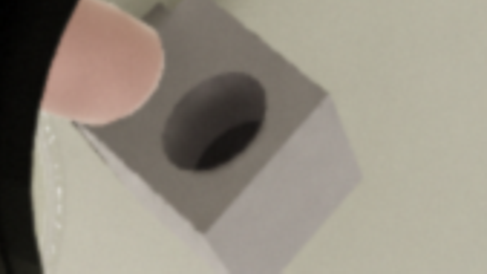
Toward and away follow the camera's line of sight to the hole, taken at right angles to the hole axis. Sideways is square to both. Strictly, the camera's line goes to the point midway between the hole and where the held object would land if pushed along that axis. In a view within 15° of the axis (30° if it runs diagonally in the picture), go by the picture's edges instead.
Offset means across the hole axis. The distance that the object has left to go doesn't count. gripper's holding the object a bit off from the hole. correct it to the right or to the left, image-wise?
to the right
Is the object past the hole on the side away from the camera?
No
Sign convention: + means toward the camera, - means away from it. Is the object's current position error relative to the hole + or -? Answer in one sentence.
The error is +.
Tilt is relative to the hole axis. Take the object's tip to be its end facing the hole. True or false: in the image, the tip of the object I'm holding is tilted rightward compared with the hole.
True
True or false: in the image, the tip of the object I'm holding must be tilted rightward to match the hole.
False
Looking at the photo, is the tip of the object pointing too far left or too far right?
It's pointing too far right.
